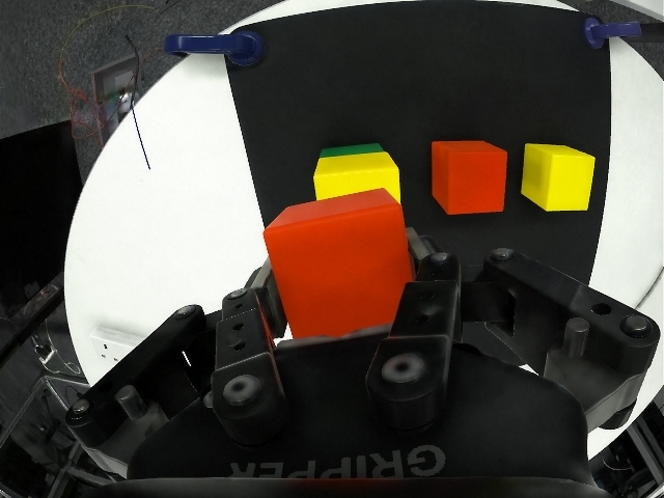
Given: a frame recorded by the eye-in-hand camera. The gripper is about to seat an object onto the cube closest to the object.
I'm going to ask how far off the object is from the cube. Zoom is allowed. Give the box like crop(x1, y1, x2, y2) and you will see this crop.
crop(240, 130, 470, 360)
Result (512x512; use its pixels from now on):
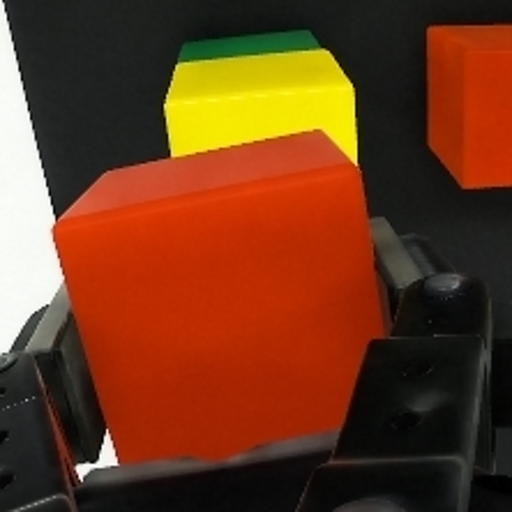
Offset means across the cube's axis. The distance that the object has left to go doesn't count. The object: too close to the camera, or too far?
Too far
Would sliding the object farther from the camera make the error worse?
Yes
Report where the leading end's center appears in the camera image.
[234, 256]
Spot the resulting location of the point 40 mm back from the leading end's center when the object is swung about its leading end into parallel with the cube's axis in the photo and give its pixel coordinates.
[236, 356]
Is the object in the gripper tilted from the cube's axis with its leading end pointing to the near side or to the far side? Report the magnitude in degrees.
Far side, 10 degrees
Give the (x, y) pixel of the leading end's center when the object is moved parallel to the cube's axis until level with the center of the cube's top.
[233, 195]
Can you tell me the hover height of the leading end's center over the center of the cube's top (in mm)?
37 mm
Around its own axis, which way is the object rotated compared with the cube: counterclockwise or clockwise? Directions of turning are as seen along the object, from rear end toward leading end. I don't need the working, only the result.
Counterclockwise
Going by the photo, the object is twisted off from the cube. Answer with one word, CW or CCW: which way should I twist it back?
CW
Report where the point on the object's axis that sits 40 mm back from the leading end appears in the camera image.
[233, 321]
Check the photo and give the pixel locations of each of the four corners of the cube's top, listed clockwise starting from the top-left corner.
[162, 102], [354, 83], [362, 256], [187, 272]
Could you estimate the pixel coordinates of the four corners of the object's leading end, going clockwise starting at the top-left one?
[101, 171], [323, 126], [359, 336], [153, 374]
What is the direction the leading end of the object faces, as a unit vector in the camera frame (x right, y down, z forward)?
[0.04, -0.29, 0.95]
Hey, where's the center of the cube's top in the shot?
[267, 181]
